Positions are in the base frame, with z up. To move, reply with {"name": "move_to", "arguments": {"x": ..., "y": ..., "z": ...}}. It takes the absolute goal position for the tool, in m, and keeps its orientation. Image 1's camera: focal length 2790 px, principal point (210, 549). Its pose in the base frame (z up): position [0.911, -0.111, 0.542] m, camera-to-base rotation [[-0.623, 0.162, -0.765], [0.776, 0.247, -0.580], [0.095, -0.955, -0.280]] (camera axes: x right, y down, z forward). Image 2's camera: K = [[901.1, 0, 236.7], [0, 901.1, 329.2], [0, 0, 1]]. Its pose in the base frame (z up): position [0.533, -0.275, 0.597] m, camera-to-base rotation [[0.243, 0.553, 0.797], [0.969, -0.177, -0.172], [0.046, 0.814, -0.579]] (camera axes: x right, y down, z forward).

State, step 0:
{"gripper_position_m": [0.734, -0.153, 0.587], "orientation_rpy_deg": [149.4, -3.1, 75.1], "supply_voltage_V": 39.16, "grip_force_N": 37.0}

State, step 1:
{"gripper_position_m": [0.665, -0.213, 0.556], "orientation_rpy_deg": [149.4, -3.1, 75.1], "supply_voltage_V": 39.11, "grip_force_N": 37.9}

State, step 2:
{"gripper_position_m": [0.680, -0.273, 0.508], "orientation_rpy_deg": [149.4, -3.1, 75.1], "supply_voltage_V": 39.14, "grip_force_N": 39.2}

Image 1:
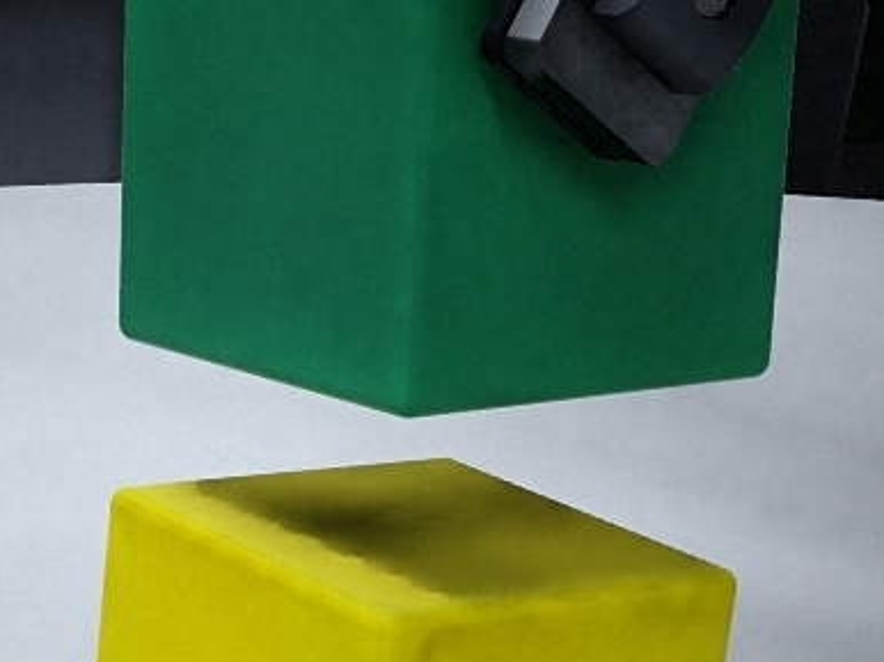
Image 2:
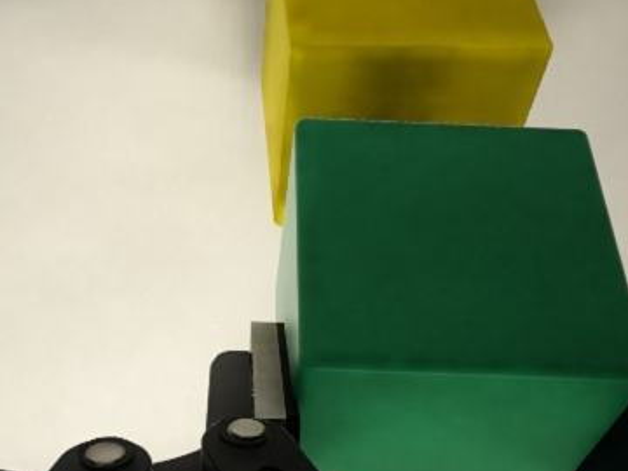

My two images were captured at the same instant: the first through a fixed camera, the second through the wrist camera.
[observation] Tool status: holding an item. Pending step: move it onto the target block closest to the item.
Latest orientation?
[149.4, -3.1, 75.1]
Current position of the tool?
[0.680, -0.273, 0.508]
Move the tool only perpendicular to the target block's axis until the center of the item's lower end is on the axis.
{"name": "move_to", "arguments": {"x": 0.680, "y": -0.273, "z": 0.508}}
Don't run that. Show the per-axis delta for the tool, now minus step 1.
[0.015, -0.060, -0.048]
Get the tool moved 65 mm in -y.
{"name": "move_to", "arguments": {"x": 0.680, "y": -0.338, "z": 0.508}}
